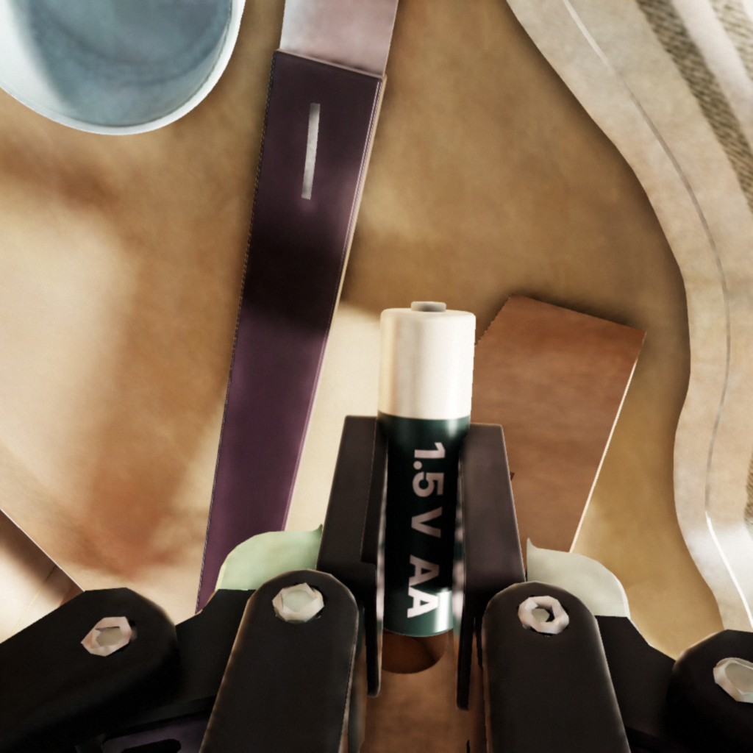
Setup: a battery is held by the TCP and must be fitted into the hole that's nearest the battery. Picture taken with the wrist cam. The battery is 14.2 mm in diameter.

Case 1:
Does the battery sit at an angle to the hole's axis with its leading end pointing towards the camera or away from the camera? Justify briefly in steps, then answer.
If it were straight, the battery would be seen about 38° from end-on
It's seen about 64° from end-on
Its tail end leans 64 - 38 = 26° away from the camera, so its leading end points towards the camera
=> towards
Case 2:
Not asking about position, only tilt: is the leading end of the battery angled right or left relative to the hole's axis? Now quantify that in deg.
7° right
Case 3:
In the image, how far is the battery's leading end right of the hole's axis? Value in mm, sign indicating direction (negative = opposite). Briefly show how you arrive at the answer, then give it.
Leading end at (414, 620), hole at (400, 630)
Gap along the axis ≈ 3.1 mm
Pushed straight in, it lands at (412, 632)
Its miss has a component of 11.4 px right
Scale that way ≈ 6.23 px/mm
Offset = 11.4 / 6.23 = 1.8 mm
=> +1.8
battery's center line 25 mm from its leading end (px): (421, 467)
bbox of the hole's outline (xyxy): [353, 591, 448, 673]
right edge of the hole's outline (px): (448, 640)
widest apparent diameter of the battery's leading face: 89 px
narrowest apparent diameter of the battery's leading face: 41 px
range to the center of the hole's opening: 13.0 cm
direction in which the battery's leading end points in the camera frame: [-0.04, 0.99, 0.14]
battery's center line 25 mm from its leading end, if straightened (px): (434, 508)
